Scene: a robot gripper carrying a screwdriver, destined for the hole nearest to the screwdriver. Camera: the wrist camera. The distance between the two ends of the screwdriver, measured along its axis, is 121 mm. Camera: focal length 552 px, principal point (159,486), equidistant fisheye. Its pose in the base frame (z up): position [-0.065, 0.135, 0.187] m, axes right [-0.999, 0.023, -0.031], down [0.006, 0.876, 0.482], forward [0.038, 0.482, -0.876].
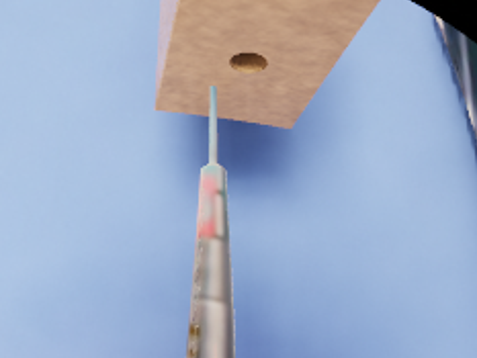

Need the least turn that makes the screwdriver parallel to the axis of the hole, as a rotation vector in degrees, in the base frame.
[5, 0, -1]
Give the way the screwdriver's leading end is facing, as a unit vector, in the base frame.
[-0.03, -0.94, -0.33]
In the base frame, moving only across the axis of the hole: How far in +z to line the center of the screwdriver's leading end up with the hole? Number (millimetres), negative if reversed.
7
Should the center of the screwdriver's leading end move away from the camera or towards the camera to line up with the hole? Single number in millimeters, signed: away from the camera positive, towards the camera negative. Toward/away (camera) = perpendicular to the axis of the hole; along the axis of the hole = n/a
-8
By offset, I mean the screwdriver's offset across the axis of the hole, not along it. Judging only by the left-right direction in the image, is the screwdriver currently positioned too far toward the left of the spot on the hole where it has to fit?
Yes
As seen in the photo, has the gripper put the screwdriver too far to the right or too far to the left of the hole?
It has put it too far to the left.
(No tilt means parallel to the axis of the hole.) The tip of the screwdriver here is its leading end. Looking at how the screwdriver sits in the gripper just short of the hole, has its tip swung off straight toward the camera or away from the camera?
Its tip has swung 5° toward the camera.
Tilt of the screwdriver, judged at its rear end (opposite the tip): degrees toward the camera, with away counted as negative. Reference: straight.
-5°
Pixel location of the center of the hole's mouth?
(248,62)
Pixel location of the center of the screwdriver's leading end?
(213,87)
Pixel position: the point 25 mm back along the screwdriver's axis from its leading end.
(213,196)
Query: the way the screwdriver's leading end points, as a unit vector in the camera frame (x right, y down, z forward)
[0.02, -0.99, -0.17]
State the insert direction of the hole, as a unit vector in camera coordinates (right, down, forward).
[0.04, -1.00, -0.08]
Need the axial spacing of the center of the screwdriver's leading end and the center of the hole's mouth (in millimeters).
1
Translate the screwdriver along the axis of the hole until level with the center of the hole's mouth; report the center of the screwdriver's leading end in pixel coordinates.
(213,84)
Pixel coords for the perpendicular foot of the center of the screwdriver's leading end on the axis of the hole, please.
(248,65)
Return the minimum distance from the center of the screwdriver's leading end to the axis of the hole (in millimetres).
10
